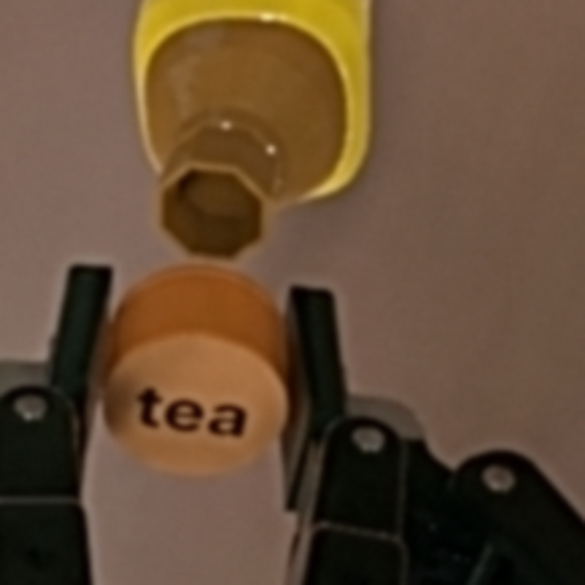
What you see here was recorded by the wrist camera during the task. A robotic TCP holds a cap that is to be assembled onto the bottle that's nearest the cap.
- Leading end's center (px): (197, 333)
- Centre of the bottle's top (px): (211, 214)
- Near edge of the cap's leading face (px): (220, 263)
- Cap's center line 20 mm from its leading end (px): (194, 407)
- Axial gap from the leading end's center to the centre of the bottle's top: 35.7 mm
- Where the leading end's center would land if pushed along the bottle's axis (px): (230, 226)
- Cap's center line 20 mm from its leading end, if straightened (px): (173, 410)
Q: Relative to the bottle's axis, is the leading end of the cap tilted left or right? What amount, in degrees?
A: Left, 9°
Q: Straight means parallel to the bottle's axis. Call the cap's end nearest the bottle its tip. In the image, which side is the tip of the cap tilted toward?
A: Left
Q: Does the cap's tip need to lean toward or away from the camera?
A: It needs to lean toward the camera.
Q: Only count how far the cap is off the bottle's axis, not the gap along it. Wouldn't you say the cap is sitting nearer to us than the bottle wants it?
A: No
